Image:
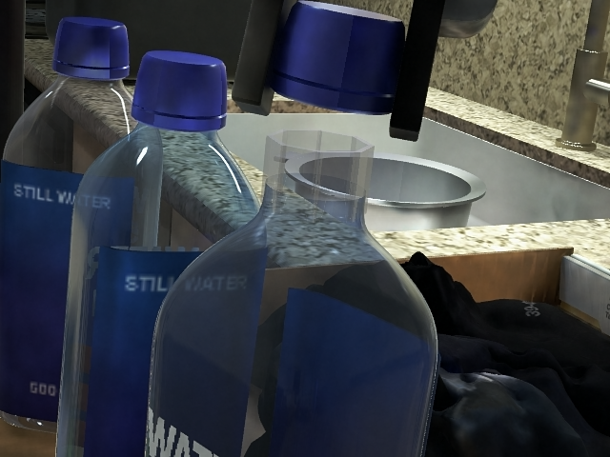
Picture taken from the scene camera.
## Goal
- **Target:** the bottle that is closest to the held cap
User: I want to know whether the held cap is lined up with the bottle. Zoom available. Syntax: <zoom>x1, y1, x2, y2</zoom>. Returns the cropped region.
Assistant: <zoom>180, 0, 440, 260</zoom>
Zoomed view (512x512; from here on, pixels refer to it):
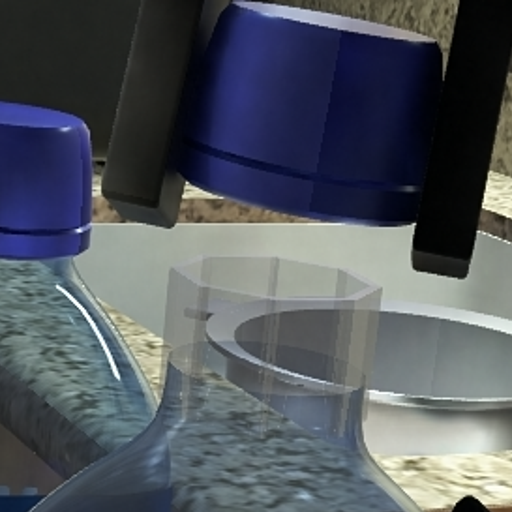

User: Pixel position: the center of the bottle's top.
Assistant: (276, 276)

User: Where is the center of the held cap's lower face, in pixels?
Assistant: (300, 197)

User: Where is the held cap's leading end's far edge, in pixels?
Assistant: (301, 178)

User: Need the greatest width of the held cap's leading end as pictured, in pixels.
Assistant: 257 px

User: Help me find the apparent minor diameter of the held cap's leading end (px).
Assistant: 40 px

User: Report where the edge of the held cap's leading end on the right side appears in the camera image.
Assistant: (426, 221)

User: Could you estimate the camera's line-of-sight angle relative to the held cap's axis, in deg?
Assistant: 81°

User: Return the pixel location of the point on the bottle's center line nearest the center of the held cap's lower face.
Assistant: (284, 198)

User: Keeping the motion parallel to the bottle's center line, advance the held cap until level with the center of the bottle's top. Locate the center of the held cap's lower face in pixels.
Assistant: (292, 274)

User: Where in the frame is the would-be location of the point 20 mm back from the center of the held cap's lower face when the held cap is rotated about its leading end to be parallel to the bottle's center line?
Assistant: (317, 32)

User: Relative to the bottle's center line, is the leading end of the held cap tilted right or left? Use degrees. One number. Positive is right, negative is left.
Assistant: -5

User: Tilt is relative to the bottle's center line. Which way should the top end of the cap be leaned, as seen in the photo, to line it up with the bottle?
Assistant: Left

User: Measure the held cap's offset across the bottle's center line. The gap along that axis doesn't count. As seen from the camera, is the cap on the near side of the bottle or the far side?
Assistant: far

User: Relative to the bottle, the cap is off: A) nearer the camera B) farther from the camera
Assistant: B

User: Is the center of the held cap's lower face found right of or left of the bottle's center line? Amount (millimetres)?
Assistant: right, 2 mm

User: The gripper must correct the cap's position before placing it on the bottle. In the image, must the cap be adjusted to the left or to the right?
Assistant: To the left

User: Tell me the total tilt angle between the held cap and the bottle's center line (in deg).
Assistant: 5°
